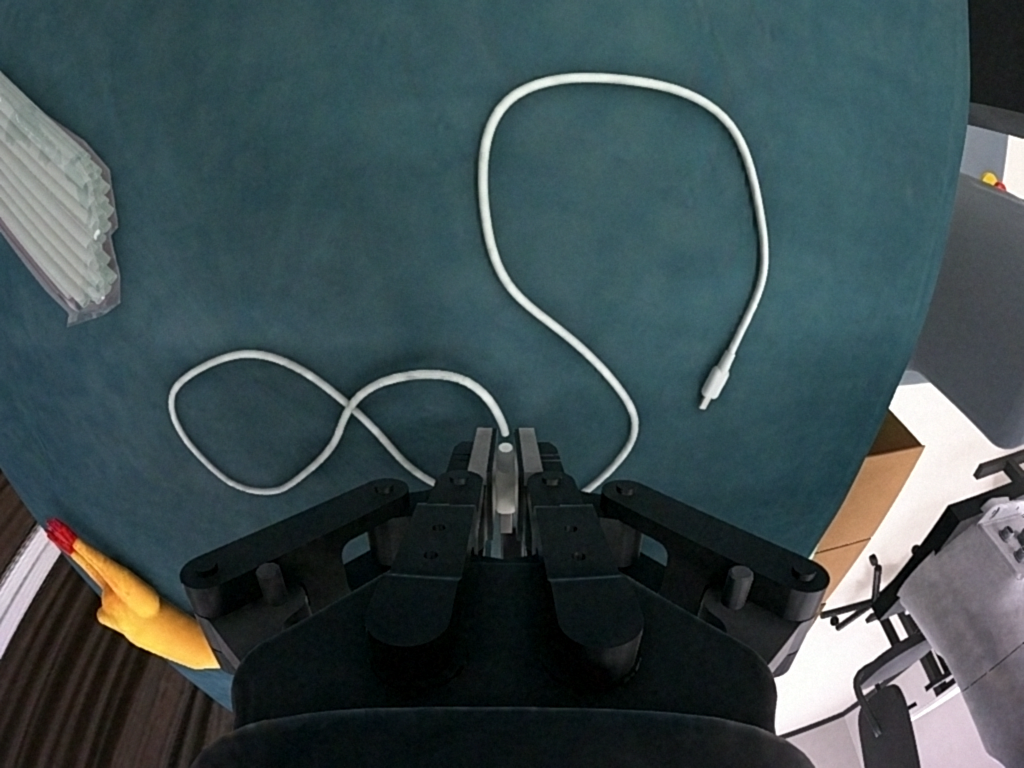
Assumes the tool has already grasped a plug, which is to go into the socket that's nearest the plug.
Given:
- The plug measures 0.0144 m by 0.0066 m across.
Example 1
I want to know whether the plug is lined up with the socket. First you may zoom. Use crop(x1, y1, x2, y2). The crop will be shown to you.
crop(420, 380, 620, 580)
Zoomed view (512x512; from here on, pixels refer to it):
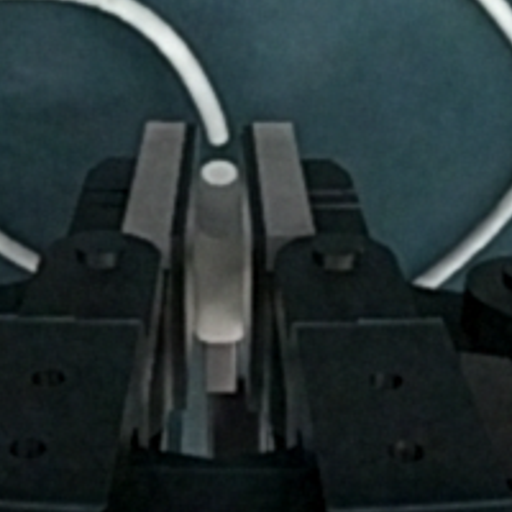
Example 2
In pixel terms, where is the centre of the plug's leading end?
(218, 356)
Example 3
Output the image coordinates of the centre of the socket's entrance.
(236, 419)
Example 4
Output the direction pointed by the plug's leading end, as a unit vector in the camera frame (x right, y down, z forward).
[-0.01, 0.80, 0.61]
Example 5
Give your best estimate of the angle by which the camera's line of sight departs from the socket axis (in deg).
37.6
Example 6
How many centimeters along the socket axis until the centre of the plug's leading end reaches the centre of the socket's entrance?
1.43 cm
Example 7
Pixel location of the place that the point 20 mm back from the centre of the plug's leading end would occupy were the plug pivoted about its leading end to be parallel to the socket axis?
(216, 256)
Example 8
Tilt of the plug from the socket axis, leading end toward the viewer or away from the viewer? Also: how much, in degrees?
4.6 degrees away
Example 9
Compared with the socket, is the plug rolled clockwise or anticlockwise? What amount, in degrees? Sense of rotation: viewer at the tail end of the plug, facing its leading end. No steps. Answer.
0.3 degrees anticlockwise
